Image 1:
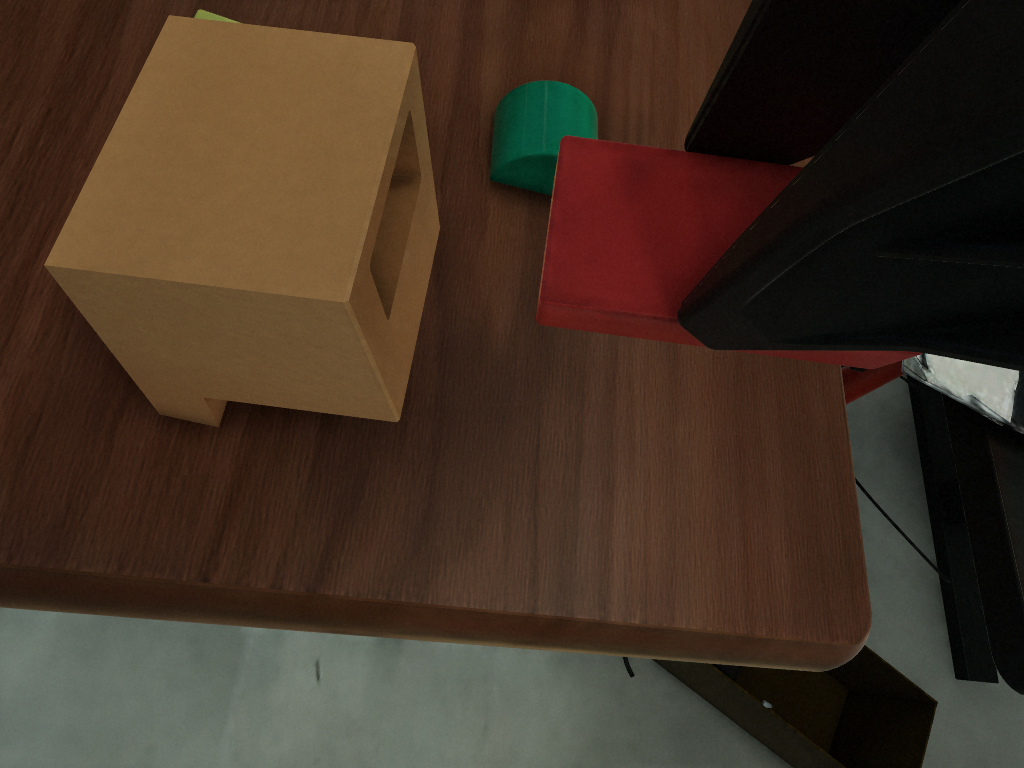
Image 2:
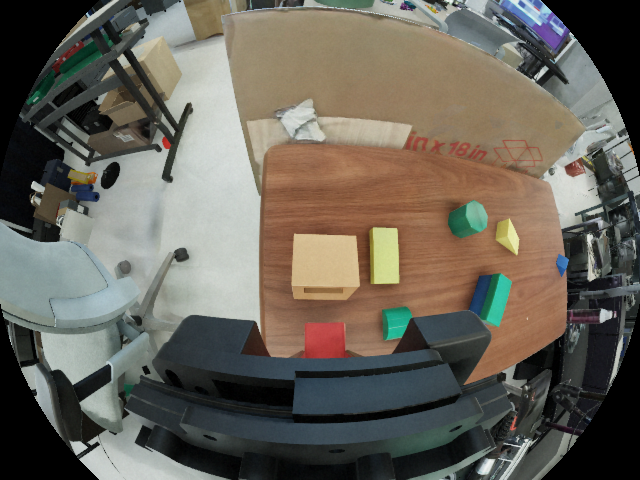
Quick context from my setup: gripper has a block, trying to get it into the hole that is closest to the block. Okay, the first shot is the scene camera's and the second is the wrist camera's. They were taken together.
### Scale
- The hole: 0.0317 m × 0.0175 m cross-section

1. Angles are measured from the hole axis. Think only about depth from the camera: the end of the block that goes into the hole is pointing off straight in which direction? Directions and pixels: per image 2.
Toward the camera
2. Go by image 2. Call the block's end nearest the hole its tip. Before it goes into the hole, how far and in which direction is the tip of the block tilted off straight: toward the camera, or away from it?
2° toward the camera
